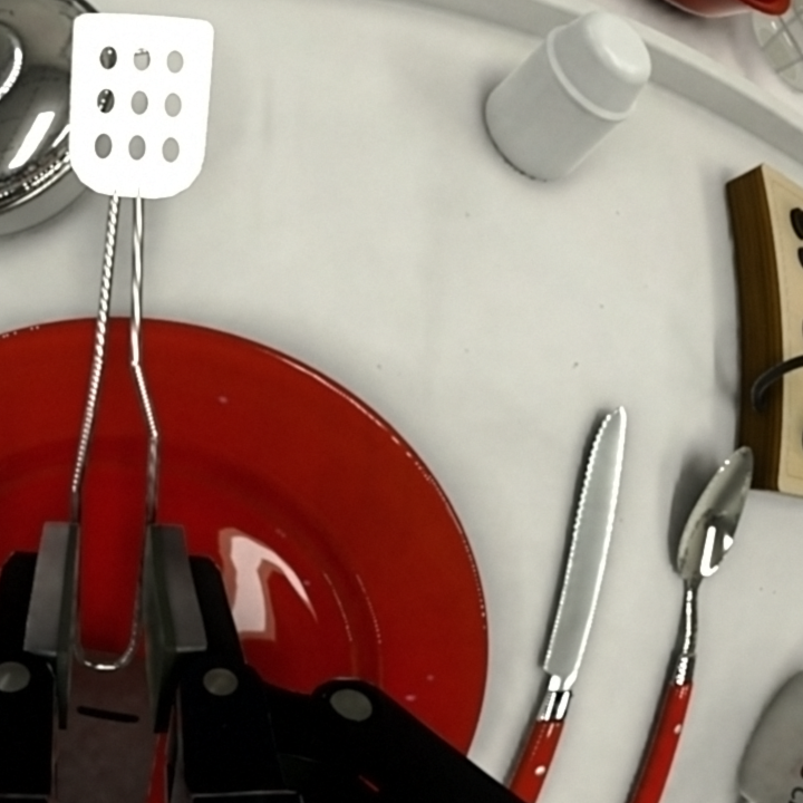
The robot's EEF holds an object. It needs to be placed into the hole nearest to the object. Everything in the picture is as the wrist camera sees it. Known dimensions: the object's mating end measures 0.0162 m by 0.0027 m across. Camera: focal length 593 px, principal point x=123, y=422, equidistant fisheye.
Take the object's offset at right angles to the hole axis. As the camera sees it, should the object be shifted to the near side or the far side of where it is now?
the far side
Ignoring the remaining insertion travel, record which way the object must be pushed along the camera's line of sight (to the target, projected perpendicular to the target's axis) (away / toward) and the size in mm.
Away, 8.1 mm
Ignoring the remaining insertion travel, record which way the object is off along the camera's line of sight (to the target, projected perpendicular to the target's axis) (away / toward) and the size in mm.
Toward, 8.1 mm
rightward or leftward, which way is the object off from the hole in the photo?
leftward
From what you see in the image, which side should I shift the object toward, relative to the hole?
The right
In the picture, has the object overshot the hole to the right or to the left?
It has overshot to the left.
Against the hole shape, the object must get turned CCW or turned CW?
CW
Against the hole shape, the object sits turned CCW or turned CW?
CCW
